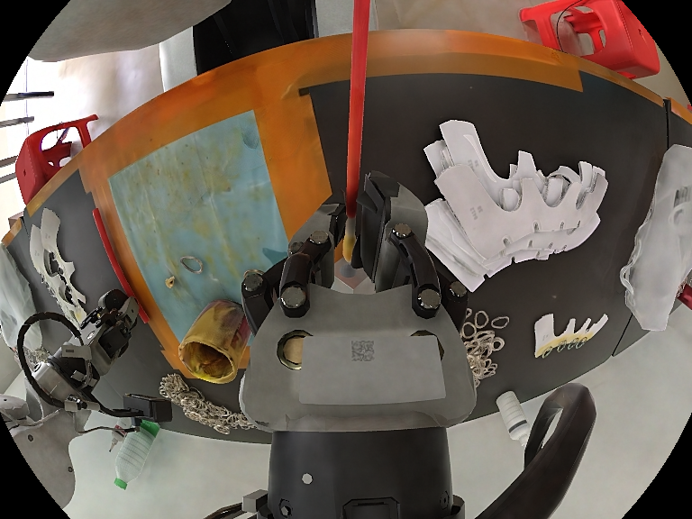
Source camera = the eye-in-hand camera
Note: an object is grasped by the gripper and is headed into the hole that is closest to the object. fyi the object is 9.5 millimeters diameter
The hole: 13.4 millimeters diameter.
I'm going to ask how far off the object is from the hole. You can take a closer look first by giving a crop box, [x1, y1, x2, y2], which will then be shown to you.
[290, 210, 390, 310]
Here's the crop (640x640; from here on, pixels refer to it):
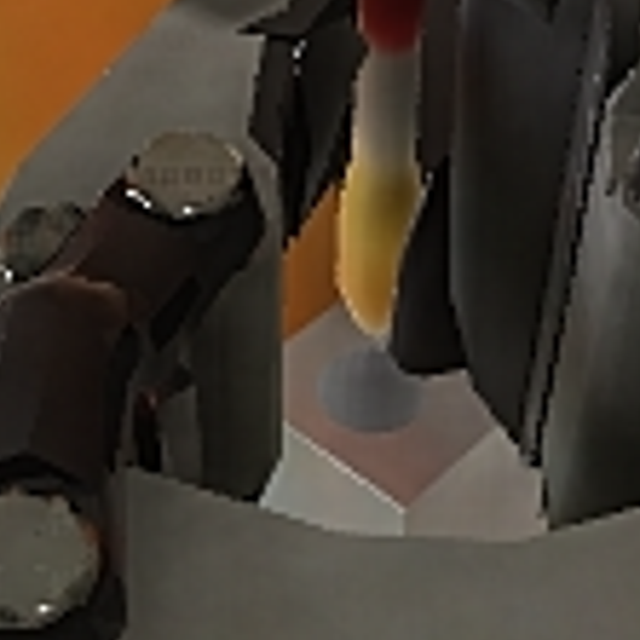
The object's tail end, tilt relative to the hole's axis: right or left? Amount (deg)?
right, 1°
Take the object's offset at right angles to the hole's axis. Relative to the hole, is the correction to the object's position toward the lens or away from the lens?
Toward the lens
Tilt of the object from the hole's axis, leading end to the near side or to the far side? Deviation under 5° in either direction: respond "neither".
far side
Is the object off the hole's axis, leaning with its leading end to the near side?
no
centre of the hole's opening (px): (372, 390)
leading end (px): (375, 336)
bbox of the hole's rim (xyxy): [316, 348, 428, 433]
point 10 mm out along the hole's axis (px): (374, 333)
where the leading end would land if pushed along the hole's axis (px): (374, 368)
